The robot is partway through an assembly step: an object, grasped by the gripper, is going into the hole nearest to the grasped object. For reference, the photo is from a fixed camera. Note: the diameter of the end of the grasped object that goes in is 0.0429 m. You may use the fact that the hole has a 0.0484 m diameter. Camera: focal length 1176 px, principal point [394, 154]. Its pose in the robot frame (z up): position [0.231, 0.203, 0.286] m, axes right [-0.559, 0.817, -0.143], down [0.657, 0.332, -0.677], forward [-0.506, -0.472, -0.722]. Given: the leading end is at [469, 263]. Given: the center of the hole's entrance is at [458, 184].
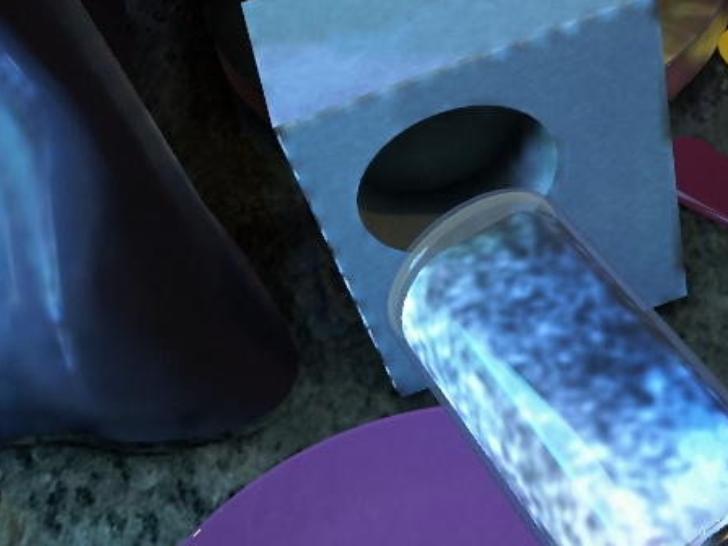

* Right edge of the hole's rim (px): [555, 146]
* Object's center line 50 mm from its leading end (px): [616, 446]
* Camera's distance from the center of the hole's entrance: 27.4 cm
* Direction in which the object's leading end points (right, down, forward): [-0.49, -0.59, 0.64]
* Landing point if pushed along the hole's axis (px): [428, 156]
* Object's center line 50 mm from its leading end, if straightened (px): [549, 474]
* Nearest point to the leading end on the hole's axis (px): [500, 289]
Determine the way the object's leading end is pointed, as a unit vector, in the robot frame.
[-0.44, -0.90, 0.01]
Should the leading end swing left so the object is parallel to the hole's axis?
No
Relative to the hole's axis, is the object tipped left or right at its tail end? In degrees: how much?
Right, 15°
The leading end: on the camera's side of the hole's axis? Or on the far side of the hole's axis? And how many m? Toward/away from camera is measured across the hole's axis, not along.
Camera's side, 0.0124 m
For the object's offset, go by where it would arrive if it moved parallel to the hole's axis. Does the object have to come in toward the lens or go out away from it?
out
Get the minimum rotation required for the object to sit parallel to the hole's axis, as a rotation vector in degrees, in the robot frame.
[0, 0, -15]
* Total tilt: 15°
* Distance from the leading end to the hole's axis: 0.0130 m
